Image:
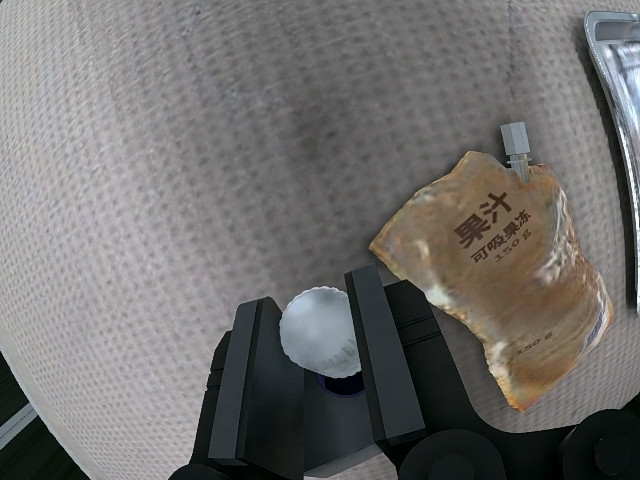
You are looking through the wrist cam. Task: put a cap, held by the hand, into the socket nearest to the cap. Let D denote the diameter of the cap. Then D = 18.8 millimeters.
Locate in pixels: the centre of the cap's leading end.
(340, 344)
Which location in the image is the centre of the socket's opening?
(347, 365)
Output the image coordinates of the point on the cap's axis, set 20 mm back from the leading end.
(316, 325)
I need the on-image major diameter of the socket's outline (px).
63 px
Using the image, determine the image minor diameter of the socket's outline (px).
56 px
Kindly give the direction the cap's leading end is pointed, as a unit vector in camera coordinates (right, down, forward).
[0.31, 0.51, 0.80]
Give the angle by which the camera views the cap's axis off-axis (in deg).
19 degrees
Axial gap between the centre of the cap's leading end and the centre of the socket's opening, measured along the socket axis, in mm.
15.3 mm
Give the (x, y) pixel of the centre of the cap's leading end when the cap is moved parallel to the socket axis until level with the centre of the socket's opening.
(348, 365)
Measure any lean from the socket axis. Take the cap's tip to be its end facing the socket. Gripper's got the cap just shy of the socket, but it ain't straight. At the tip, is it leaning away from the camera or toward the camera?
Away
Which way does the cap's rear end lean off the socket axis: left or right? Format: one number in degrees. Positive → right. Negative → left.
-9
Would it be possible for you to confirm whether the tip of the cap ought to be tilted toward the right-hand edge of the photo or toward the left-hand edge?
It ought to be tilted toward the left-hand edge.
